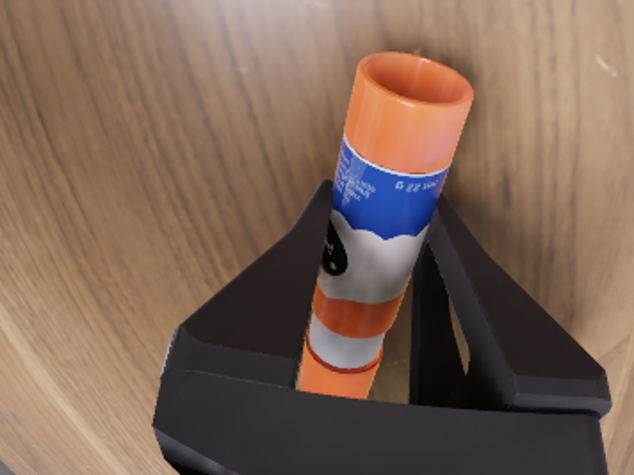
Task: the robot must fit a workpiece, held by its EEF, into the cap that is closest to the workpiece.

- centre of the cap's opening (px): [344, 343]
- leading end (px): [344, 338]
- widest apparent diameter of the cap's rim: 73 px
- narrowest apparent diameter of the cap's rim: 53 px
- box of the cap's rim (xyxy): [308, 317, 380, 372]
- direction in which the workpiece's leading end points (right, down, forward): [-0.22, 0.77, 0.60]
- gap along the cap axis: 7.2 mm
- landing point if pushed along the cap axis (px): [341, 352]
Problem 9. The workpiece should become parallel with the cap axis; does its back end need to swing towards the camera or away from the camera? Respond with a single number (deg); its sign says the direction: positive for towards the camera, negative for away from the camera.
-5
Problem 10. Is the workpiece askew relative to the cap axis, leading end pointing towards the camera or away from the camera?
away
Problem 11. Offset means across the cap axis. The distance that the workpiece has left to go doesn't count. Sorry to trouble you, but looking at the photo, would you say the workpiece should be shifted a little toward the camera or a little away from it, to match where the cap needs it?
away
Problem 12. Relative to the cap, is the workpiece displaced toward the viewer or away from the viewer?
Toward the viewer
